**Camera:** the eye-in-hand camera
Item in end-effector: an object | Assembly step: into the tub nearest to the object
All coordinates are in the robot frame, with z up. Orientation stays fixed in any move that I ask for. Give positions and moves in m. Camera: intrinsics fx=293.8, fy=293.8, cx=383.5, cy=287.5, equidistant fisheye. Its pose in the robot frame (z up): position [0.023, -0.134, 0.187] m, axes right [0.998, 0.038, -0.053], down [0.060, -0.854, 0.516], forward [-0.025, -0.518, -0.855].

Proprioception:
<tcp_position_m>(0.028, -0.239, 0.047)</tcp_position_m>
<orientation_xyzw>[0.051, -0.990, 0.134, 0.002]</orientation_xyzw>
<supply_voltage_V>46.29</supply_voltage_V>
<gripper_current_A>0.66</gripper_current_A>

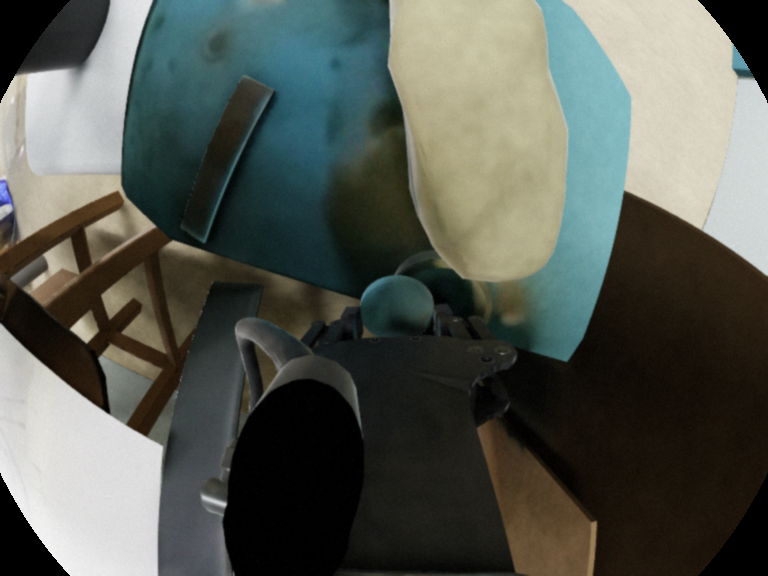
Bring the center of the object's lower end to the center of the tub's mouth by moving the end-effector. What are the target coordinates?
(0.054, -0.246, 0.043)
